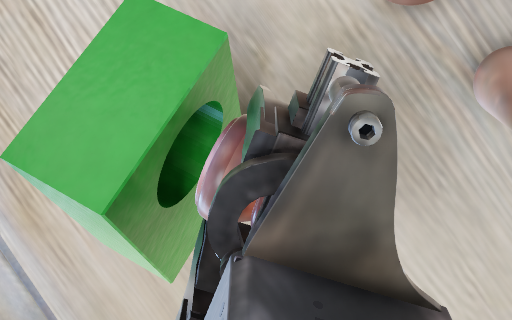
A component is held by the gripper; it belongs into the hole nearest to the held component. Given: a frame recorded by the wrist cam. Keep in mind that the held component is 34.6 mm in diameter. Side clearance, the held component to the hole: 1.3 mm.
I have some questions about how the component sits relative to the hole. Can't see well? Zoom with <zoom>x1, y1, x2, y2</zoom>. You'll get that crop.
<zoom>120, 20, 350, 250</zoom>
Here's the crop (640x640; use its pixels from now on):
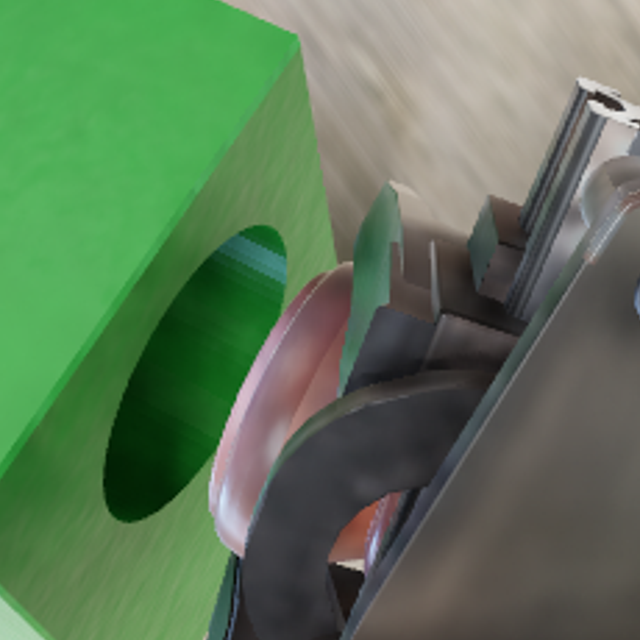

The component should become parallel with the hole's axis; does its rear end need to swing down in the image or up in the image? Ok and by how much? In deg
down, 2°

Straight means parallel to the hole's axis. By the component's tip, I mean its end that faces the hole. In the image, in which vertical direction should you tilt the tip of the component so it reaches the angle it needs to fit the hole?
Up

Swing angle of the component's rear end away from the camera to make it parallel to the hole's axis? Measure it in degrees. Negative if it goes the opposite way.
-4

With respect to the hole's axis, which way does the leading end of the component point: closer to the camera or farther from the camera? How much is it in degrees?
closer, 4°

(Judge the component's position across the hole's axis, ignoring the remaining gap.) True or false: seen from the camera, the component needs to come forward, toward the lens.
False

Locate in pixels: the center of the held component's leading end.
(273, 394)

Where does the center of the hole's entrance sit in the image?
(200, 375)

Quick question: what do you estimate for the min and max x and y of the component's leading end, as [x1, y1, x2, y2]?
[206, 269, 335, 517]

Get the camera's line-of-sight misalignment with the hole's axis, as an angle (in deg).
70°

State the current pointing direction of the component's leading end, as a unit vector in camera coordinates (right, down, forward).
[-0.89, -0.42, 0.16]

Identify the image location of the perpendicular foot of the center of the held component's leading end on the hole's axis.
(277, 415)

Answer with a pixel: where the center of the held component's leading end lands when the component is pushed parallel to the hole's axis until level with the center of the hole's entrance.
(194, 353)
